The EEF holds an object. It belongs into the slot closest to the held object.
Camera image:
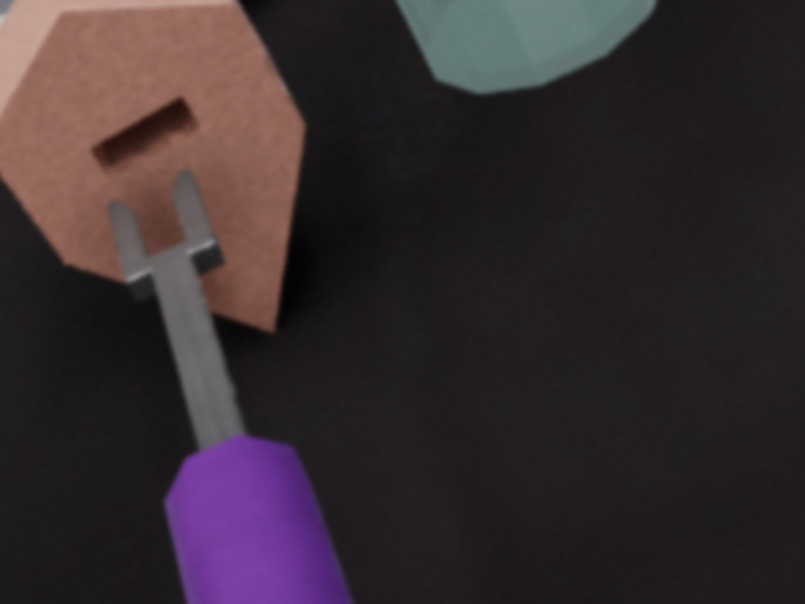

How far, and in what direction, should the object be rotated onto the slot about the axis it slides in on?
6 degrees counterclockwise
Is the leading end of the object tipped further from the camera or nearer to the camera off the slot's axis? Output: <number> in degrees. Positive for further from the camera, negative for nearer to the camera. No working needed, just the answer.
0
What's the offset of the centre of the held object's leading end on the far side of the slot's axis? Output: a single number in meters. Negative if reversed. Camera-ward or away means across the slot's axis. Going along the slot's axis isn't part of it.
0.0082
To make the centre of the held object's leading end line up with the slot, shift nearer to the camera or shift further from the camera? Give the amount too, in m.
Nearer, 0.0082 m
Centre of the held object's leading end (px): [152, 194]
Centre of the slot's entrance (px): [145, 138]
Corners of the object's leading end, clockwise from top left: [106, 203], [189, 165], [199, 186], [116, 223]
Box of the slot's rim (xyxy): [89, 96, 201, 179]
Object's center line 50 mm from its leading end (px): [209, 391]
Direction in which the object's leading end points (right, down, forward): [-0.18, -0.50, 0.85]
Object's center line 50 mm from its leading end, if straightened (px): [209, 389]
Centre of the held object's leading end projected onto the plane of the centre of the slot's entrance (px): [150, 185]
